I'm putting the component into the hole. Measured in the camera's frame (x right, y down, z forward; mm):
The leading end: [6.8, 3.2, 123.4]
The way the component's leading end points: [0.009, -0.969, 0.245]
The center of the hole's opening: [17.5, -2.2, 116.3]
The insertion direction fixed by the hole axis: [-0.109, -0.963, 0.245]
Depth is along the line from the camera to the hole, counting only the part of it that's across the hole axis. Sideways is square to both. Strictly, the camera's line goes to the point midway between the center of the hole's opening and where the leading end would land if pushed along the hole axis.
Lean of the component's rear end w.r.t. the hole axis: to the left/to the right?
Left
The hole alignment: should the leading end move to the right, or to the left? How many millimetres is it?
Right, 12 mm
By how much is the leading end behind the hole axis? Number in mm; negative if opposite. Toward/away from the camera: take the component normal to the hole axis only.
7
